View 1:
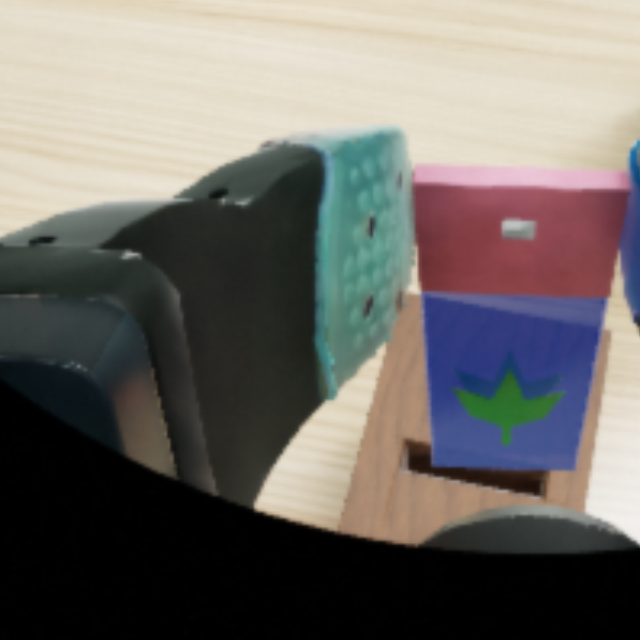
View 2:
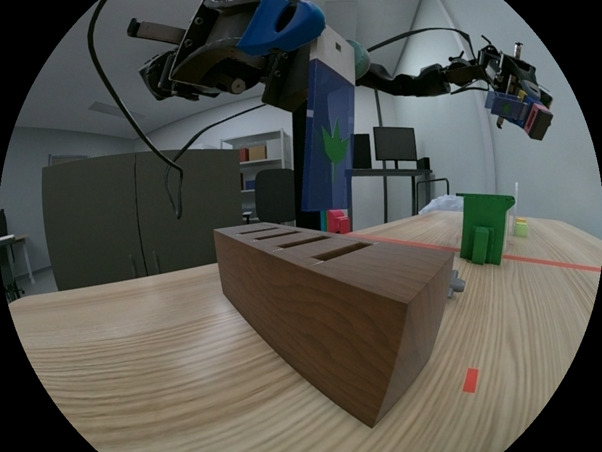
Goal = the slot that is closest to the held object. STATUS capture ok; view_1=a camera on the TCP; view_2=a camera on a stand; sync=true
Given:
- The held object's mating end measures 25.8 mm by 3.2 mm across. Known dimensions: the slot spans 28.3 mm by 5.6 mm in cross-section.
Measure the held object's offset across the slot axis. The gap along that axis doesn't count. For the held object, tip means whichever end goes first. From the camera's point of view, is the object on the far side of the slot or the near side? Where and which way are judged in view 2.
The near side
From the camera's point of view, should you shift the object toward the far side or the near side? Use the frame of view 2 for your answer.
The far side
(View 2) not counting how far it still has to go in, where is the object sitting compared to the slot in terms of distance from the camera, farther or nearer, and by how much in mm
nearer, 2 mm
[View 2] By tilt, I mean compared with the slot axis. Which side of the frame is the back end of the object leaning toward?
Right
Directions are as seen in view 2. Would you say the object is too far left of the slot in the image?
Yes
